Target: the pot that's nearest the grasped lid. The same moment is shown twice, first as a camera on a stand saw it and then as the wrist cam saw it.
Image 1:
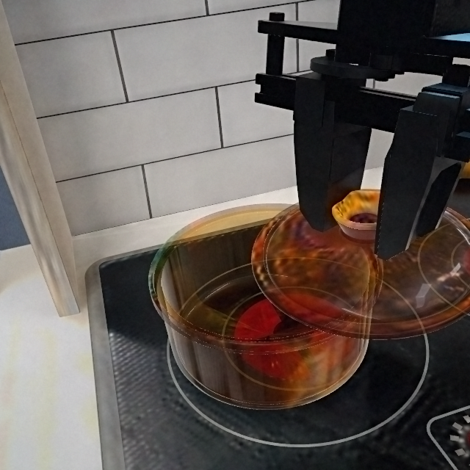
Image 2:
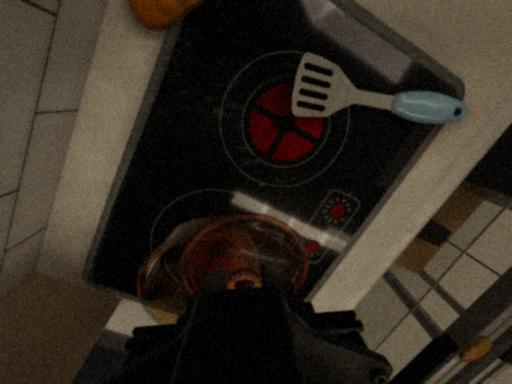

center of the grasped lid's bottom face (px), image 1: (366, 254)
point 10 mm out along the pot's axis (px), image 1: (262, 242)

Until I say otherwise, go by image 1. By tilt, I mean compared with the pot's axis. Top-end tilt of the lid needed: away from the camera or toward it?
The top end needs tilting 3° away from the camera.

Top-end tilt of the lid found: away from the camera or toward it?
The top end is tilted 3° toward the camera.
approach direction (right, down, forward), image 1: [0.09, 0.83, 0.54]

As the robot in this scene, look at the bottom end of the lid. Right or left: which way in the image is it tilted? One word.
right

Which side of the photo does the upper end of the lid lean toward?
The left.
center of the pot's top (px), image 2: (202, 290)
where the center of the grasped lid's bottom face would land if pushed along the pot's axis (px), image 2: (245, 262)
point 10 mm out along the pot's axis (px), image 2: (200, 302)
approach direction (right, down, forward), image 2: [-0.05, -0.35, 0.94]
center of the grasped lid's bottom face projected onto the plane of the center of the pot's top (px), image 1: (365, 266)

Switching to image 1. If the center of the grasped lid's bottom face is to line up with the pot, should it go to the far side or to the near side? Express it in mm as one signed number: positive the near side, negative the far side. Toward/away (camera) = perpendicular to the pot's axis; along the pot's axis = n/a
-1.0
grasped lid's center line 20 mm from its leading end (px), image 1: (367, 208)
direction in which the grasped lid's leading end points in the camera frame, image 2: [-0.06, -0.40, 0.91]
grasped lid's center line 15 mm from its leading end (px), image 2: (245, 285)
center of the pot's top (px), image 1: (263, 264)
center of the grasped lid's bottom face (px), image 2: (245, 267)

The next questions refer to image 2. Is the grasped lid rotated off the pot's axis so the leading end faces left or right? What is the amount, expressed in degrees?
left, 1°
